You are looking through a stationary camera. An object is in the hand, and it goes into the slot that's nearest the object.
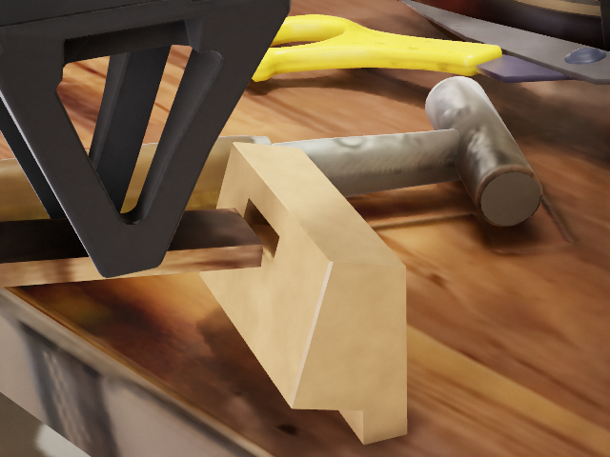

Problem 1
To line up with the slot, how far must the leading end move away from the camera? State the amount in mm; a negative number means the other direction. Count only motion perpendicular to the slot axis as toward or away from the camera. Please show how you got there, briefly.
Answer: Leading end at (249, 236), slot at (260, 229)
Gap along the axis ≈ 3.3 mm
Pushed straight in, it lands at (261, 237)
Its miss has a component of 1.6 px nearer to the camera
Scale that way ≈ 1.69 px/mm
Offset = 1.6 / 1.69 = 0.9 mm
Answer: +0.9
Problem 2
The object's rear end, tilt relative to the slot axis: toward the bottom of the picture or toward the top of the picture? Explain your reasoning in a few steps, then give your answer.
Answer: Leading end at (249, 236)
50 mm back along its center line: (48, 250)
If it were straight, that would be at (51, 222)
The difference has a component of 27.6 px toward the bottom of the picture
At about 4.33 px/mm, that's 27.6 / 4.33 = 6.4 mm
Its rear end leans asin(6.4 / 50) = 7° that way, so its leading end points toward the top of the picture
Answer: Down
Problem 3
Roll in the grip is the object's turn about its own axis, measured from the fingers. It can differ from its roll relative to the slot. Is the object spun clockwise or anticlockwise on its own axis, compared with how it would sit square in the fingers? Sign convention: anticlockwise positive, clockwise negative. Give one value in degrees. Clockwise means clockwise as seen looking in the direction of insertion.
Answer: +1
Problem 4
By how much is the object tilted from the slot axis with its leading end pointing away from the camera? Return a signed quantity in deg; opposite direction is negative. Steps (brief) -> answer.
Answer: If it were straight, the object would be seen about 66° from end-on
It's seen about 68° from end-on
Its rear end leans 68 - 66 = 2° further from the camera, so its leading end points nearer to the camera
Answer: -2
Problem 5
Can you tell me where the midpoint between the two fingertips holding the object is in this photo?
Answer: (108, 249)
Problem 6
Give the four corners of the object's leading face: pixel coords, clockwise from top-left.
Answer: (235, 207), (266, 244), (263, 266), (232, 229)
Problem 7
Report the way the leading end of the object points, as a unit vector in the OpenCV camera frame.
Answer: [0.92, -0.06, 0.40]
